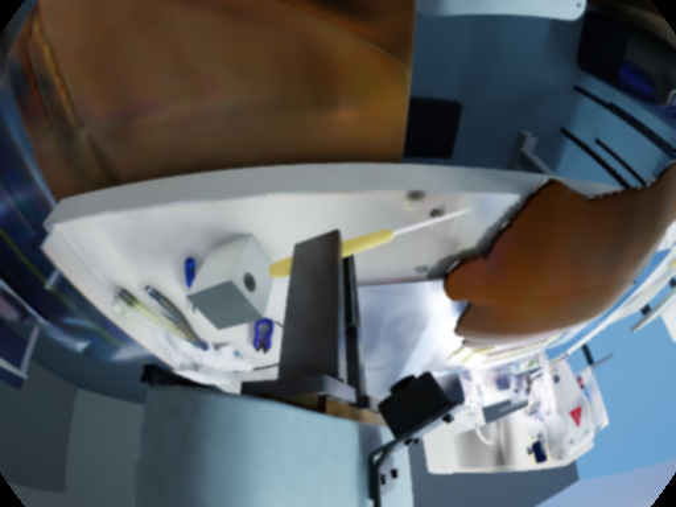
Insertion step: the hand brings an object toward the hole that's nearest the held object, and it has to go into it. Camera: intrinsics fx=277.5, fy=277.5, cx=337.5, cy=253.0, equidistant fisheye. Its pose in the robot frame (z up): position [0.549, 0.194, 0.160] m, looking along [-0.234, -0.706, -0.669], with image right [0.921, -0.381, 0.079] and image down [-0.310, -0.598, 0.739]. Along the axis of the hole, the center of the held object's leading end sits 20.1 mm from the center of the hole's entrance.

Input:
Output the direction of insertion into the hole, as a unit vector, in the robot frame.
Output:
[-1.00, 0.00, 0.00]

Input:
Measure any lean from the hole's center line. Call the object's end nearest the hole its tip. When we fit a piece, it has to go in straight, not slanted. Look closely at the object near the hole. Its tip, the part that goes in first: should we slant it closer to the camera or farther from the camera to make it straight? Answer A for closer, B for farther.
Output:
A

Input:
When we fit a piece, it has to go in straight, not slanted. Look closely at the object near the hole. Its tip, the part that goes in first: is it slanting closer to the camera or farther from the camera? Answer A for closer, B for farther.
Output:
B

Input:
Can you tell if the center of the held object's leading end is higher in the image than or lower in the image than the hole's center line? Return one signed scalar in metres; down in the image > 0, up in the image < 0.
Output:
-0.0018

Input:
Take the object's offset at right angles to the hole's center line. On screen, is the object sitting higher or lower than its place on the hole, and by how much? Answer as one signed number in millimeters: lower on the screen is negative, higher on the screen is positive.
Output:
+1.8 mm

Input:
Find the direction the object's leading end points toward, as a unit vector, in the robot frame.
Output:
[-1.00, -0.05, -0.07]

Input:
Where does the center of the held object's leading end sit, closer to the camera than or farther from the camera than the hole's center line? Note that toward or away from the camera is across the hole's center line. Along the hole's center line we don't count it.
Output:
closer

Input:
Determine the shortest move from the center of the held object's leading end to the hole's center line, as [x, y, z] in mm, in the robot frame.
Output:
[0.0, -3.4, -0.8]

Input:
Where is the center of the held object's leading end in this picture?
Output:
(270, 272)

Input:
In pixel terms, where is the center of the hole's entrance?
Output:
(249, 282)

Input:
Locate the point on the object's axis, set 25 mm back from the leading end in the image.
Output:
(302, 262)

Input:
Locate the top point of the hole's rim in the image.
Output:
(246, 272)

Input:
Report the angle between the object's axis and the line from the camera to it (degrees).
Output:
57.0

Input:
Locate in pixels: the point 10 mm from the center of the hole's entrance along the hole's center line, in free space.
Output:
(261, 278)

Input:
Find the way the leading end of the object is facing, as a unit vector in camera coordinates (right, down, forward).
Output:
[-0.90, 0.28, 0.32]

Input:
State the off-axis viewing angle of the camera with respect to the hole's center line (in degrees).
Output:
57.3

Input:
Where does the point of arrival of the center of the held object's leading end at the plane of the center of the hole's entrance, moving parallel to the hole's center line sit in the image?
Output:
(246, 280)
